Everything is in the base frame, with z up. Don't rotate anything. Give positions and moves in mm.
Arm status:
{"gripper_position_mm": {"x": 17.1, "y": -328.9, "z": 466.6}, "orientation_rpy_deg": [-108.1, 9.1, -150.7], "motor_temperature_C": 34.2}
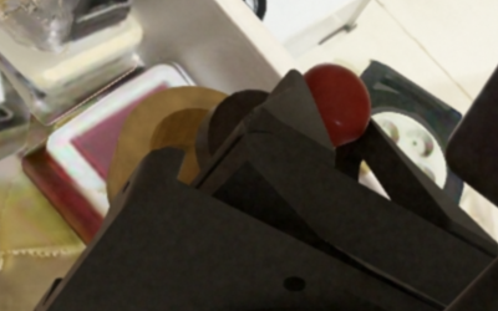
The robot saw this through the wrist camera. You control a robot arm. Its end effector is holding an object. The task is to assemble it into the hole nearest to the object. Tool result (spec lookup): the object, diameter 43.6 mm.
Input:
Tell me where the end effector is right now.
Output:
{"x": 17.1, "y": -328.9, "z": 466.6}

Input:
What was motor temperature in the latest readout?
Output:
34.2 C

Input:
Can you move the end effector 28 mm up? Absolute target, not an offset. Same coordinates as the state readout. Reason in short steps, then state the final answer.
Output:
Now at {"x": 17.1, "y": -328.9, "z": 466.6}
Move by {"x": 0.0, "y": 0.0, "z": 28.0}
x: 17.1 + 0.0 = 17.1
y: -328.9 + 0.0 = -328.9
z: 466.6 + 28.0 = 494.6
So: {"x": 17.1, "y": -328.9, "z": 494.6}
